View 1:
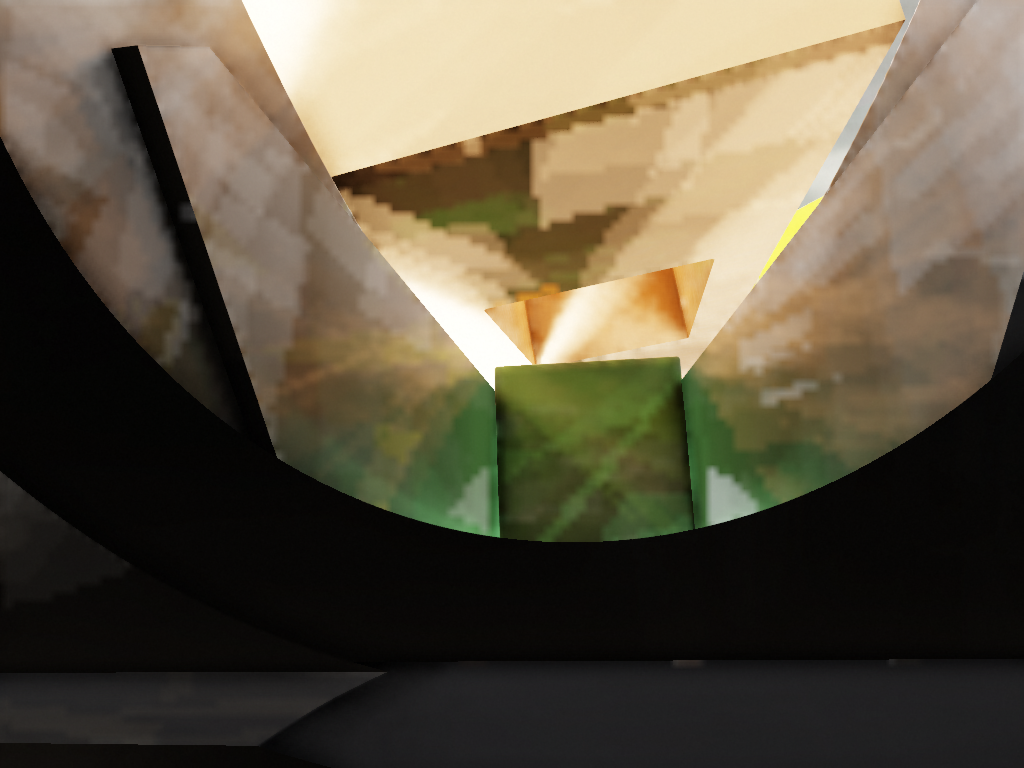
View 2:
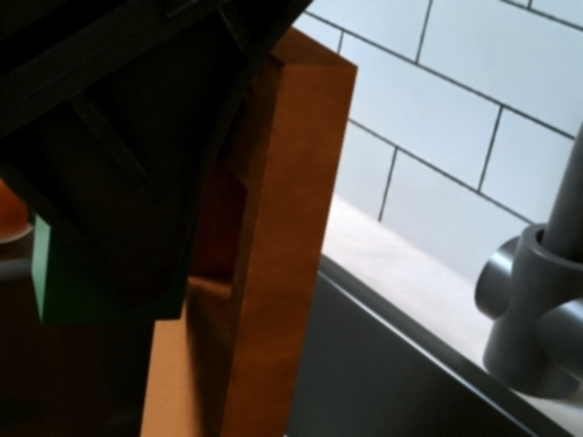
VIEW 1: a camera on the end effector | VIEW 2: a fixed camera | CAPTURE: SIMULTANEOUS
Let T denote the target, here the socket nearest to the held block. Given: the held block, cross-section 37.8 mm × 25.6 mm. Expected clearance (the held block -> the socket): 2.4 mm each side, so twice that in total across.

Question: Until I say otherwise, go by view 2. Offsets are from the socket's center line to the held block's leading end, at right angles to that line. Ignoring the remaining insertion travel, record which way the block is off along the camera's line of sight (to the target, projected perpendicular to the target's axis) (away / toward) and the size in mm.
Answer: Away, 6 mm
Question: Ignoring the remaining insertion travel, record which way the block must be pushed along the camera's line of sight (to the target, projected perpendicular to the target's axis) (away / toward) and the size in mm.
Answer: Toward, 6 mm
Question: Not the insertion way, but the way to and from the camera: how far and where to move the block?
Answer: 6 mm closer to the camera
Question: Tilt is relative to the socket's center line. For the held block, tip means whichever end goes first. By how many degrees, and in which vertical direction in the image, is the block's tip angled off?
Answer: 3° down
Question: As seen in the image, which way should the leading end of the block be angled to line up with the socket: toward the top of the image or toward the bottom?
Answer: top
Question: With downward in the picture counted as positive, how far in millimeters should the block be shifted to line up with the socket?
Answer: -1 mm
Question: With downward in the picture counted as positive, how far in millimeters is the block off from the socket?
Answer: +1 mm
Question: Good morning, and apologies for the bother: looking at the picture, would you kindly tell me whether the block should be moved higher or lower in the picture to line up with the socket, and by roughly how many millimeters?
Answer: Higher, by 1 mm
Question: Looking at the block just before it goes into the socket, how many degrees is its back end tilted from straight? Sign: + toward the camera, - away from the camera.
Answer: -6°
